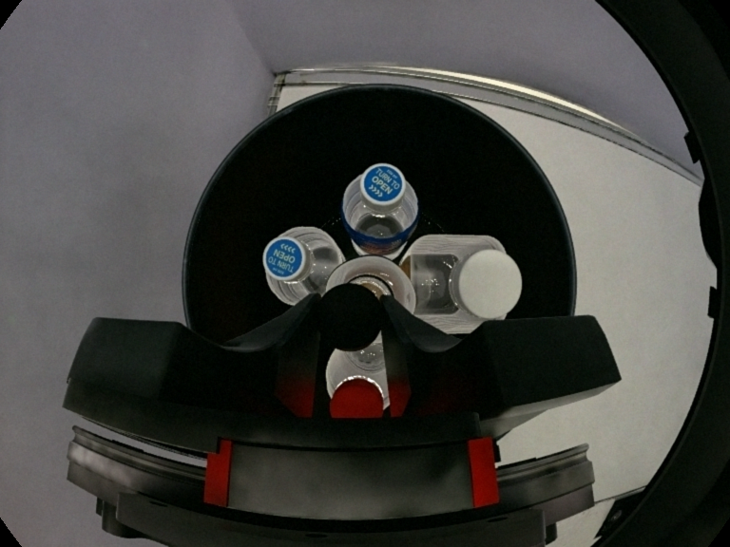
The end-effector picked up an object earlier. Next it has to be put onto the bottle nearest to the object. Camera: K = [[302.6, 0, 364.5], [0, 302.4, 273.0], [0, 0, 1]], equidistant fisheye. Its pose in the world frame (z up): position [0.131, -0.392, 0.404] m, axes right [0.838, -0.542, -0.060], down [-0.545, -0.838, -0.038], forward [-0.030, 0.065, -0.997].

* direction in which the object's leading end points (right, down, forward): [-0.02, 0.36, 0.93]

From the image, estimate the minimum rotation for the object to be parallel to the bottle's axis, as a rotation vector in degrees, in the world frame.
[14, -14, 0]

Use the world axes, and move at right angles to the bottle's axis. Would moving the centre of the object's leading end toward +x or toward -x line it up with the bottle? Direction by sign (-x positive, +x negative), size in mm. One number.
-9.0
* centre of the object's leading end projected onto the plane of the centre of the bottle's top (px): (352,317)

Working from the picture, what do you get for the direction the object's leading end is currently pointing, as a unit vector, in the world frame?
[-0.24, -0.23, -0.94]
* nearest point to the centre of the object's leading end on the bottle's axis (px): (363,305)

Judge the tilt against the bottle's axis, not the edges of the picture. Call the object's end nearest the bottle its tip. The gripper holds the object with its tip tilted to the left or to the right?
The tip is tilted to the left.

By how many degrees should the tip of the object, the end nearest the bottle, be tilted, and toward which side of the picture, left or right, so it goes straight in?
4° to the right

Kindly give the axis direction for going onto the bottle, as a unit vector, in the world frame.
[0.00, 0.00, -1.00]
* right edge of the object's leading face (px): (382,320)

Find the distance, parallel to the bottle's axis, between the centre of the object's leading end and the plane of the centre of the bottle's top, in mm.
Hard to tell from nearly end-on: about 4 to 20 mm. A look from the side would settle it.
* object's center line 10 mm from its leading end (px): (349,315)

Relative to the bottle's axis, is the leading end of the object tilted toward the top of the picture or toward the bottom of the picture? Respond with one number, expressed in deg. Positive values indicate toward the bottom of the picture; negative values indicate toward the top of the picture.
19

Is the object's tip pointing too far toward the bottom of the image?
Yes
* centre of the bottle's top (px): (365,303)
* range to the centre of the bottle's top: 15.4 cm

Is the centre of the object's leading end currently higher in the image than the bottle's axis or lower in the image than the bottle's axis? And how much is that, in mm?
6.8 mm lower

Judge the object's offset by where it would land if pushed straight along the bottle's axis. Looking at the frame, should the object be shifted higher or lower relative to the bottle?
Higher
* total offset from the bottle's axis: 9.3 mm
